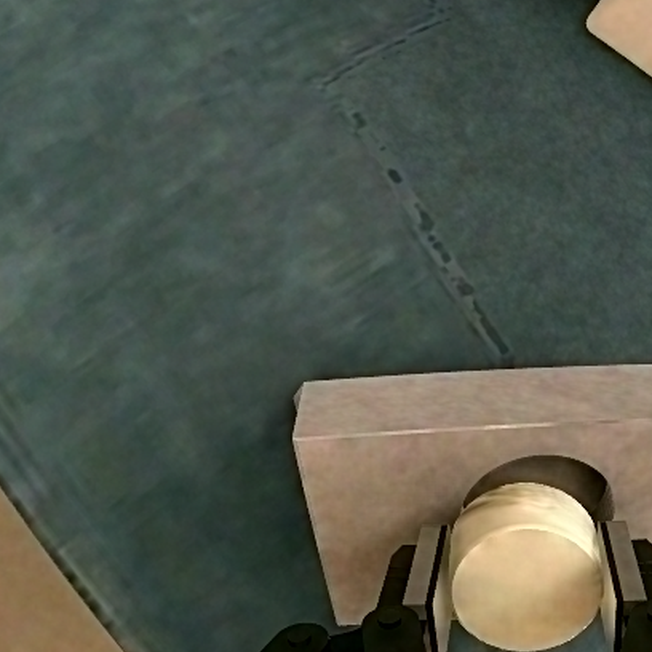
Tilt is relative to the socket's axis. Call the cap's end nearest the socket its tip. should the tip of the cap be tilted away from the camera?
no

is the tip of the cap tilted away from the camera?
yes

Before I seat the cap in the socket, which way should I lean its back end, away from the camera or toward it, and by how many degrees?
Away from the camera, by 15 degrees.

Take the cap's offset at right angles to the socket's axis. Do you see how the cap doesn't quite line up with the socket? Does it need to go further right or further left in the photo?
It needs to go further right.

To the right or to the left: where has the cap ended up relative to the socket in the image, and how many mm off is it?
To the left, 5.2 mm

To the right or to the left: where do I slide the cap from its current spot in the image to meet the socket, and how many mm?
To the right, 5.2 mm

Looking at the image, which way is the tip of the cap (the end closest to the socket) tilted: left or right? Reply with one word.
right

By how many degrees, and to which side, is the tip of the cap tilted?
2° to the right
